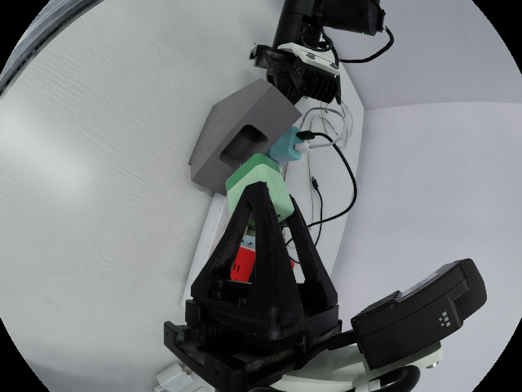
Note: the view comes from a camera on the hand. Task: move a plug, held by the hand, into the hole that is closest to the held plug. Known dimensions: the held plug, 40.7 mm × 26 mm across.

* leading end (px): [247, 160]
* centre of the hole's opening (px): [243, 148]
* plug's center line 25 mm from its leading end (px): [253, 181]
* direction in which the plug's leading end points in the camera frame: [-0.21, -0.78, 0.60]
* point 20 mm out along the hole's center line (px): [248, 159]
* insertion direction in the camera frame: [-0.28, -0.66, 0.70]
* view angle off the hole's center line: 31°
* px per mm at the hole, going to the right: 1.1
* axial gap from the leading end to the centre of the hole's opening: 21 mm
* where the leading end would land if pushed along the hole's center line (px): [242, 148]
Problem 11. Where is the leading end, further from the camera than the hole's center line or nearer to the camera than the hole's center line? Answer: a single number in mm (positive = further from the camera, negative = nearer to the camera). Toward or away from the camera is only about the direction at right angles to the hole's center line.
0
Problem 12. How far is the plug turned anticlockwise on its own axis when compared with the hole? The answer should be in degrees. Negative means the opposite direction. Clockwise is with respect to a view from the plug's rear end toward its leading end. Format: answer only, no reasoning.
1
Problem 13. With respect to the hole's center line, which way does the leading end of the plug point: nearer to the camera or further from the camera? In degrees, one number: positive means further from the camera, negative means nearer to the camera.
-7
